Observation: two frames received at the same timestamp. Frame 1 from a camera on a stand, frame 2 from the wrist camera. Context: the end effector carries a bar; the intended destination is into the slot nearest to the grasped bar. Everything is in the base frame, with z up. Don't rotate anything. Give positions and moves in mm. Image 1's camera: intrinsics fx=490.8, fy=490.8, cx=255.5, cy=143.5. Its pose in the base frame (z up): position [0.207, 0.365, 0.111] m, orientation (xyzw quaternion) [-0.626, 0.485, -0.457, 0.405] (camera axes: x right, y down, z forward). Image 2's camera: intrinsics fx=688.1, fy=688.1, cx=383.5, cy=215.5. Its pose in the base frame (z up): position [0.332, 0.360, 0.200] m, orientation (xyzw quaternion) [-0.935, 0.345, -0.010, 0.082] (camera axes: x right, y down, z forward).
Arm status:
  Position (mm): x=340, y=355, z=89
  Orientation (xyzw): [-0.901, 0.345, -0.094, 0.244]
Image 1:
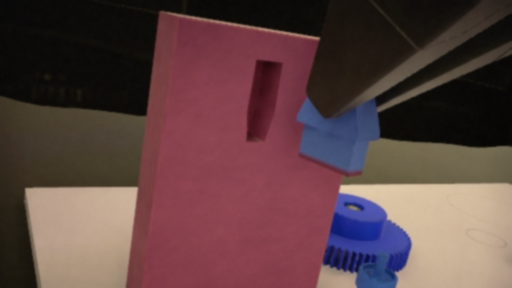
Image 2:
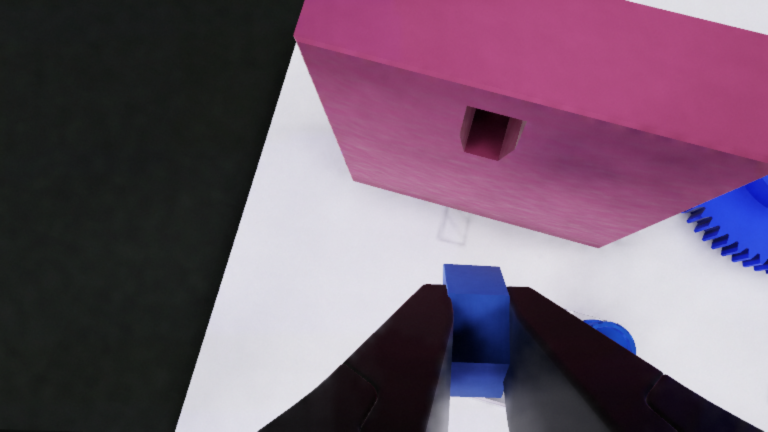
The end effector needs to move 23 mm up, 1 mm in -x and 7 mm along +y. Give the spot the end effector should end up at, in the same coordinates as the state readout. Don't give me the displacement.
x=339, y=362, z=112

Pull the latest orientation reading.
[-0.901, 0.345, -0.094, 0.244]
